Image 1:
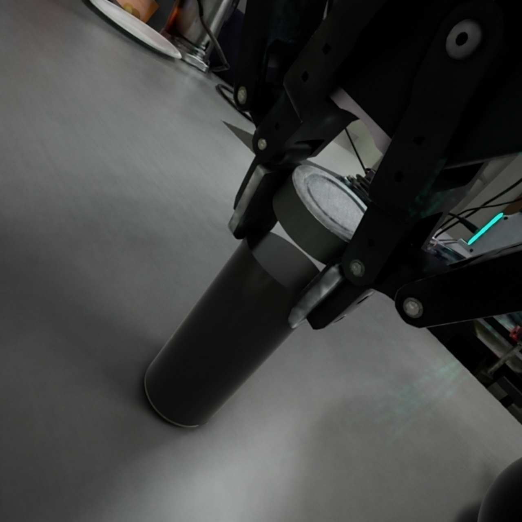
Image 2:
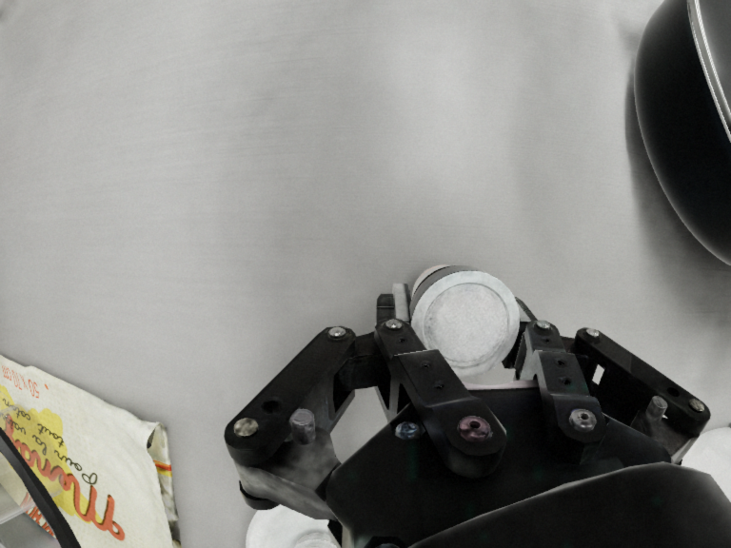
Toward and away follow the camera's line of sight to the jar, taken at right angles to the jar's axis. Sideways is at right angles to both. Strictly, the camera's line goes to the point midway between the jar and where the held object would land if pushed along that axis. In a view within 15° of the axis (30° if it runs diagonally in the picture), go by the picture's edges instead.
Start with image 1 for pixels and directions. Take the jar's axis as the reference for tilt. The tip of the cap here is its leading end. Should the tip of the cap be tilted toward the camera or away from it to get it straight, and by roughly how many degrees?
Toward the camera, 10°
